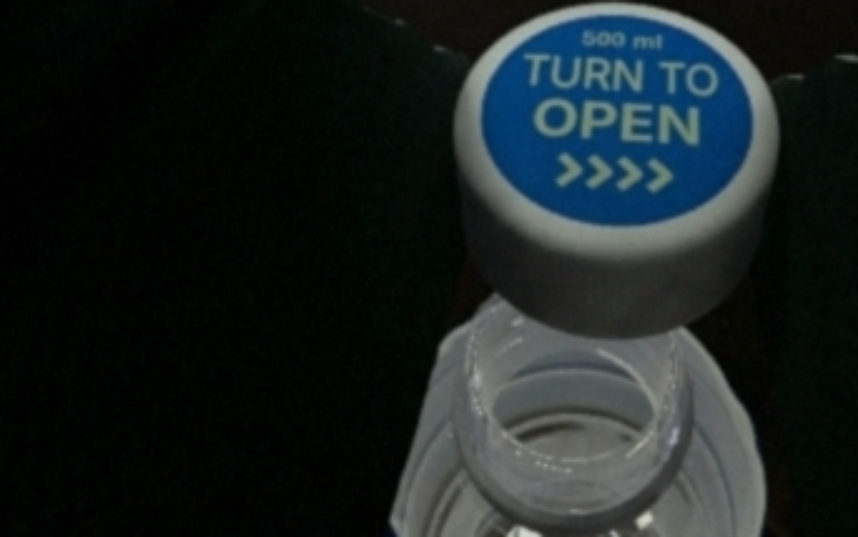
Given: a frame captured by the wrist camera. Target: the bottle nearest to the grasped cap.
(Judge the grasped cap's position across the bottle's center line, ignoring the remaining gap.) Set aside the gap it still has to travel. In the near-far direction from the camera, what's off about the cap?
It's too far from the camera.

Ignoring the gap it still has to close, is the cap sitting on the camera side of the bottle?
No

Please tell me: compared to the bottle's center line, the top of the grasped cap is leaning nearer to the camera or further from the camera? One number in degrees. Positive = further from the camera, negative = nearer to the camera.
+3

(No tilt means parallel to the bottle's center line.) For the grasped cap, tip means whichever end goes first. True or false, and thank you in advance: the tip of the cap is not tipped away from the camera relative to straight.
True

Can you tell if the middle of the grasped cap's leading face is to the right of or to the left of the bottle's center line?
Right
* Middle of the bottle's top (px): [574, 357]
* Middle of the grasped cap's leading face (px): [611, 201]
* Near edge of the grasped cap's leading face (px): [606, 341]
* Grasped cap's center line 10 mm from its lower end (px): [615, 143]
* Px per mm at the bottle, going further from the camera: 8.5
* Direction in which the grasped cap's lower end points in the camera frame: [-0.02, 0.63, 0.78]
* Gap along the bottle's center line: 17 mm
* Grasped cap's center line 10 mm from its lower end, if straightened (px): [616, 147]
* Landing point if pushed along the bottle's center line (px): [605, 277]
